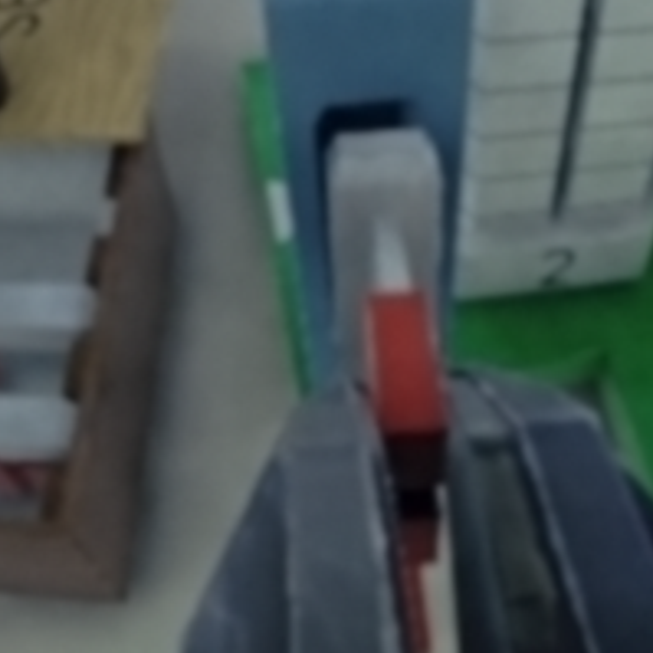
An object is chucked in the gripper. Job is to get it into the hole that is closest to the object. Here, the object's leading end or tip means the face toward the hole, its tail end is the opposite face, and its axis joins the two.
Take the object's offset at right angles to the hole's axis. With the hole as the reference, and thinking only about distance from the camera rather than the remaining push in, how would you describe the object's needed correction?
Closer to the camera
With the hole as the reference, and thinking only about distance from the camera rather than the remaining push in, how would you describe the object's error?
Further from the camera than the target
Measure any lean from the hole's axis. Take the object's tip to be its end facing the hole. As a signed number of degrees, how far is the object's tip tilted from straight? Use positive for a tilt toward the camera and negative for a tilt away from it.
-14.1°
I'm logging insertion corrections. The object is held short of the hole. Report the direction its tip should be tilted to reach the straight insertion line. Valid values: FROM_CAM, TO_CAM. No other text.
TO_CAM
